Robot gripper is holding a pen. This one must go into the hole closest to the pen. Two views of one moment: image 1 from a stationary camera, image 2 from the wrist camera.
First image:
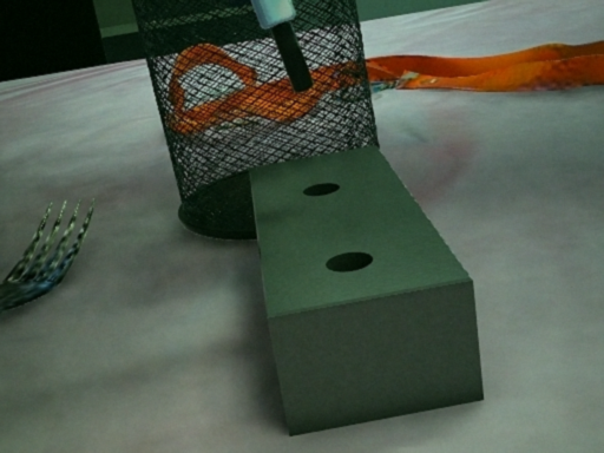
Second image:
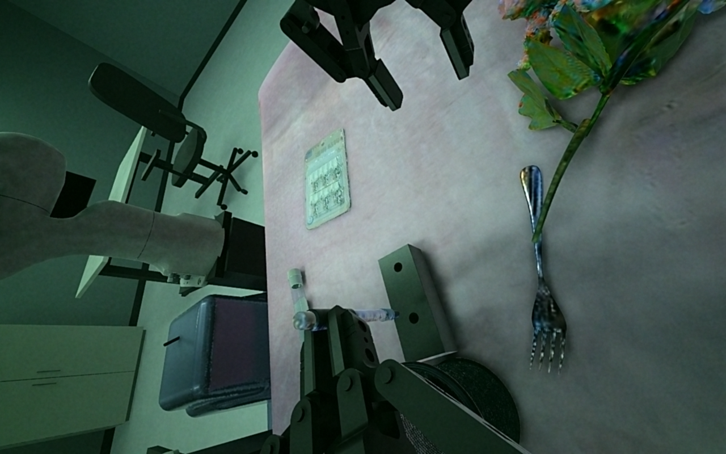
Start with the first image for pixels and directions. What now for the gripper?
Swing the pen's back end 12.0 degrees to the right and 7.5 degrees toward the viewer, pivoting on its leading end. Shift the pen 2.5 mm away from the viewer. Then guide it straight in.
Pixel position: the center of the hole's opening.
(321, 189)
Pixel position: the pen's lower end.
(305, 90)
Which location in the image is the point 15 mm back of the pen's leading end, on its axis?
(285, 38)
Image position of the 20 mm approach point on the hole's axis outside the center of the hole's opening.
(310, 122)
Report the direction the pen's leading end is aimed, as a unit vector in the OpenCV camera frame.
[0.36, 0.91, 0.21]
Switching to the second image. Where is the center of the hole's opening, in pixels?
(413, 318)
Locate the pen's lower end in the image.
(396, 313)
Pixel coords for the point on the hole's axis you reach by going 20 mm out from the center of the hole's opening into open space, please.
(403, 317)
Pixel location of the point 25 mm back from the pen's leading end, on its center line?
(387, 314)
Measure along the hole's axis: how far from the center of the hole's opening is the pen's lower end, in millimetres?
29.8 mm
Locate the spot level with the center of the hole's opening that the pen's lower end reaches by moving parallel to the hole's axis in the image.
(413, 315)
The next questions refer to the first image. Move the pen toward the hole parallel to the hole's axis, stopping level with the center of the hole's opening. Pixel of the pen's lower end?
(321, 192)
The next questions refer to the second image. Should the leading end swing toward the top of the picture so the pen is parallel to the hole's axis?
No
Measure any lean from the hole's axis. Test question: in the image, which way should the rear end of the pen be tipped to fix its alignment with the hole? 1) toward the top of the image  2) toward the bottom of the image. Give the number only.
1
